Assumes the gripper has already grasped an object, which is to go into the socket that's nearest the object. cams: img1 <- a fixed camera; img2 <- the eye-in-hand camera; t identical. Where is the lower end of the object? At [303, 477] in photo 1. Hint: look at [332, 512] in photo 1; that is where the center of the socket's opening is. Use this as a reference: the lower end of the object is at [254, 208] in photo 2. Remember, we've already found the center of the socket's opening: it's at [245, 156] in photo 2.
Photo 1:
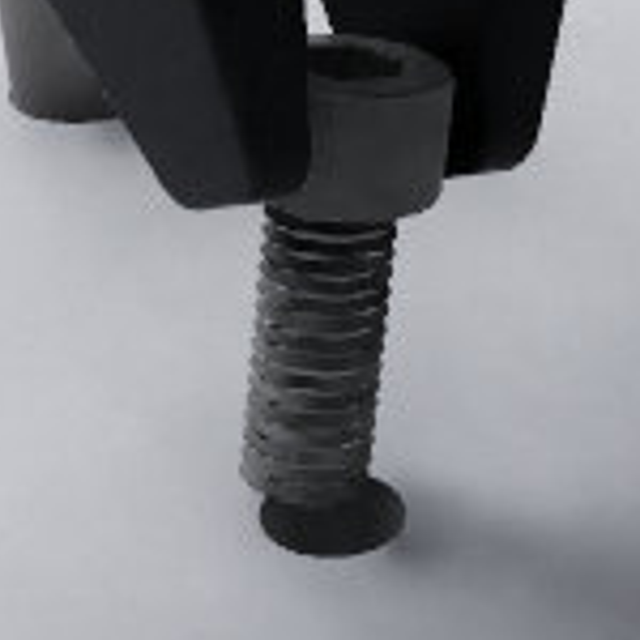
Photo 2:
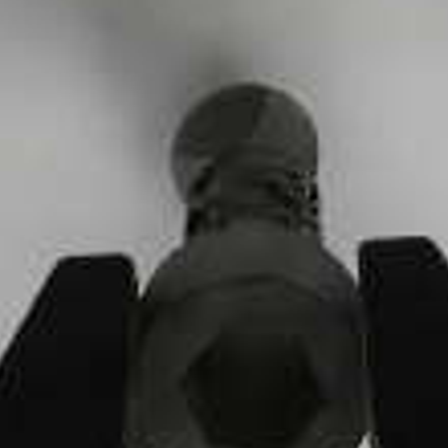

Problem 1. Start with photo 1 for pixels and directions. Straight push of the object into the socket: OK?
Not yet. Tilt the object's rear end 11° left and 7° towards the camera, pivoting on its leading end. Shift the object 1.6 mm right and 2.5 mm towards the camera. Then slide it straight in.
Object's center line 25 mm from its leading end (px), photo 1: [341, 112]
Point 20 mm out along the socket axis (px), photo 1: [301, 236]
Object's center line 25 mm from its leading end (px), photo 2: [252, 367]
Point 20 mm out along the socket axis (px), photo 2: [323, 265]
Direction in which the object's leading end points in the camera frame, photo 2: [0.06, -0.18, 0.98]
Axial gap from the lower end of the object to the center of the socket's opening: 1.1 mm
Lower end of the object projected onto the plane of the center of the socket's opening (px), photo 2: [250, 202]
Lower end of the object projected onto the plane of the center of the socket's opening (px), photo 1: [305, 491]
